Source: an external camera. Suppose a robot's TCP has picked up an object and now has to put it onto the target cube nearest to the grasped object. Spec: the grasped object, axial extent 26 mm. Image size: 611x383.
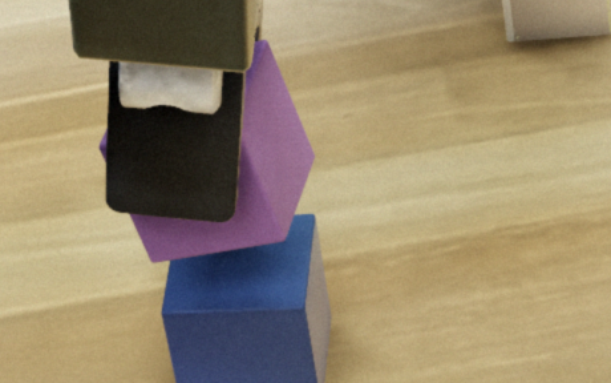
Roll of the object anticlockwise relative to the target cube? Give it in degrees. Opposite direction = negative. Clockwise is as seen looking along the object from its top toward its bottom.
-7
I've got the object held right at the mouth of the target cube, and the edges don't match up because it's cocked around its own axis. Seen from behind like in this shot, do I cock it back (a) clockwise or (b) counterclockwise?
b
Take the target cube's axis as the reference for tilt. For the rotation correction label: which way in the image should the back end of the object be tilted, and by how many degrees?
Right, 11°
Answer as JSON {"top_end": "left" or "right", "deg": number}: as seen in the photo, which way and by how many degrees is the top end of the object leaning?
{"top_end": "left", "deg": 11}
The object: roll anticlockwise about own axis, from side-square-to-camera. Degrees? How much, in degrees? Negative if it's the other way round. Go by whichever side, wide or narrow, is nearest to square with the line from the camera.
-26
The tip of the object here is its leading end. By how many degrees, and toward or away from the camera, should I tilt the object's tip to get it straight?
8 degrees, away from the camera.
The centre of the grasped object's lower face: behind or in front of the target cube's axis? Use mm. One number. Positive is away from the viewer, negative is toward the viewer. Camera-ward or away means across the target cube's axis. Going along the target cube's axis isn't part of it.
0.0
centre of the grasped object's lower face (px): (234, 210)
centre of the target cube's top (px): (238, 261)
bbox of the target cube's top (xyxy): [159, 211, 316, 313]
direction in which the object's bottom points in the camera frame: [0.35, 0.79, 0.51]
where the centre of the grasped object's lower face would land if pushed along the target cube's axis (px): (243, 260)
